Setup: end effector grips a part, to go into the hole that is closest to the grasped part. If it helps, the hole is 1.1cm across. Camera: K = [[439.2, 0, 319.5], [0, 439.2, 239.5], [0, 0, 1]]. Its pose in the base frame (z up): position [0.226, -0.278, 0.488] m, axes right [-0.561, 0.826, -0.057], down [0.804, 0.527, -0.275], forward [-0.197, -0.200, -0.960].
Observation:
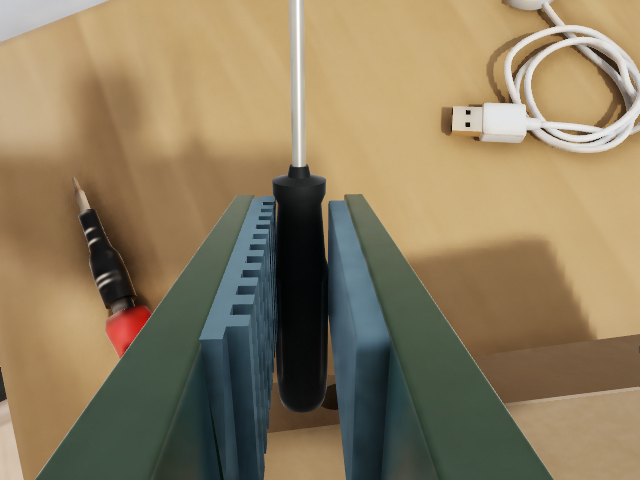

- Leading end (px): [302, 400]
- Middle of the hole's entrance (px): [340, 395]
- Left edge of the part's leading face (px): [280, 402]
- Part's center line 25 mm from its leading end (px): [300, 296]
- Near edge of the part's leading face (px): [304, 416]
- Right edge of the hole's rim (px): [362, 390]
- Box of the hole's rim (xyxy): [317, 382, 363, 409]
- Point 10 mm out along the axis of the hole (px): [333, 357]
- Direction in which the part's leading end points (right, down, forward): [0.00, 0.93, 0.38]
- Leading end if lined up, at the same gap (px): [335, 368]
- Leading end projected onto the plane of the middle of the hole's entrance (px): [308, 430]
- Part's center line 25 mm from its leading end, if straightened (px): [280, 289]
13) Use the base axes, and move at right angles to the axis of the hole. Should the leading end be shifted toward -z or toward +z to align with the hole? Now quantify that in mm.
-z, 9.5 mm
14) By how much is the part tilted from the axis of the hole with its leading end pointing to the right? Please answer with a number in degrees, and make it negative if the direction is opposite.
-9
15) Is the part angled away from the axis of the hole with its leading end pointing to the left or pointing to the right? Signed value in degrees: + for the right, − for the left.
-9
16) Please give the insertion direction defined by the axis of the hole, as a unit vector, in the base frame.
[0.63, 0.60, -0.49]
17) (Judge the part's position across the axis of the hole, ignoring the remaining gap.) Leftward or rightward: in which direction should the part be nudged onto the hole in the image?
Rightward
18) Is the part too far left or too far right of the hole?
left
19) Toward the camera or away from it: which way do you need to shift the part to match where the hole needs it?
Away
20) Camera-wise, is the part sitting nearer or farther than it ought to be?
nearer
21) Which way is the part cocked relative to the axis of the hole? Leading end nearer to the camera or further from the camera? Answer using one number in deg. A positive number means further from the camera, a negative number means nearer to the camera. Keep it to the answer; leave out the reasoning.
10
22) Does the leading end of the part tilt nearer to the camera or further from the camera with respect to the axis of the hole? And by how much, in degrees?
Further, 10°
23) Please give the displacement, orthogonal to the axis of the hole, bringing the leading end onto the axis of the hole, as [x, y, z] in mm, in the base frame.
[-9.2, 1.9, -9.5]
